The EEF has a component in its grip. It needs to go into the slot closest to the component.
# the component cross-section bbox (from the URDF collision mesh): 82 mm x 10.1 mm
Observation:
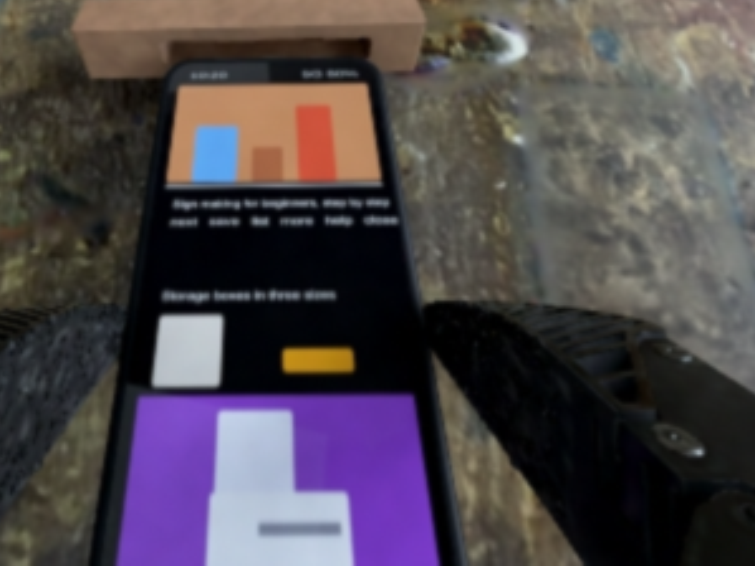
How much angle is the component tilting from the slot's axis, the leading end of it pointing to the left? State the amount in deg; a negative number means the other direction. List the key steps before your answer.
Leading end at (272, 63)
50 mm back along its center line: (273, 186)
If it were straight, that would be at (274, 168)
The difference has a component of 0.7 px to the left
At about 3.15 px/mm, that's 0.7 / 3.15 = 0.2 mm
Its back end leans asin(0.2 / 50) = 0° that way
So: 0
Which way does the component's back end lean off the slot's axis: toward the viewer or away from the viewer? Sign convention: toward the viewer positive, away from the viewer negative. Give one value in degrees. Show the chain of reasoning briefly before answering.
If it were straight, the component would be seen about 41° from end-on
It's seen about 53° from end-on
Its back end leans 53 - 41 = 12° away from the viewer, so its leading end points toward the viewer
So: -12
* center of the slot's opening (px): (265, 50)
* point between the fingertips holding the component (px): (275, 277)
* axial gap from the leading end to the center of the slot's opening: 7.2 mm
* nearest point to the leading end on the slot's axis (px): (265, 62)
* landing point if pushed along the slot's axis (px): (272, 51)
